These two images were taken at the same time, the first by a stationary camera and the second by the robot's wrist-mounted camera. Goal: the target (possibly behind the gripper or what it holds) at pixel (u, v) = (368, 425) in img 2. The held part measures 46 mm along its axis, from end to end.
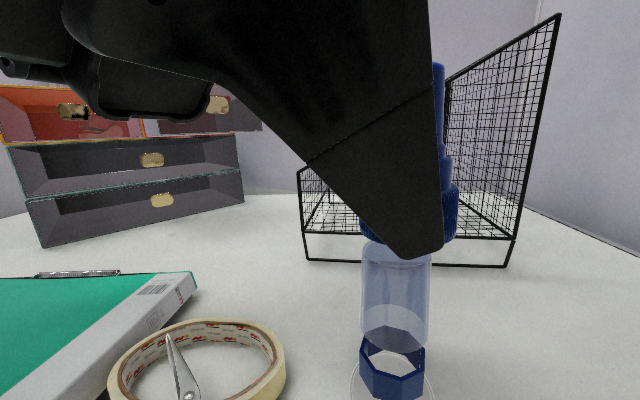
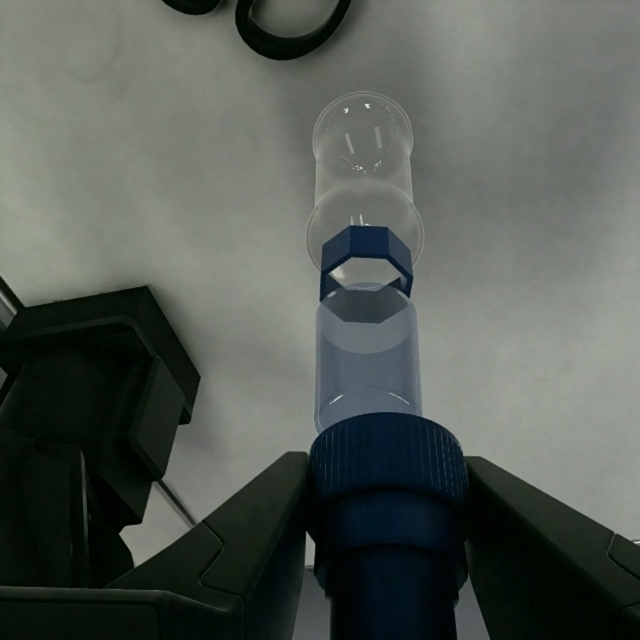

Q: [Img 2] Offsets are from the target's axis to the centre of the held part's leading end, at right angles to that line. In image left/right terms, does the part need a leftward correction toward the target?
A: Yes
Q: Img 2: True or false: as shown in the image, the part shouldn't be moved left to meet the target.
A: False
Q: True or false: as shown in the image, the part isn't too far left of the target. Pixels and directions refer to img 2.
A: True
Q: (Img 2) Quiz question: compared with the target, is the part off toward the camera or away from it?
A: Away from it
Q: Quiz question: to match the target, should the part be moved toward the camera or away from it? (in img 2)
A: Toward it
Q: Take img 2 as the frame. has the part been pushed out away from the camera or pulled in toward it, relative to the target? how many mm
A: pushed out away from the camera, 2.6 mm
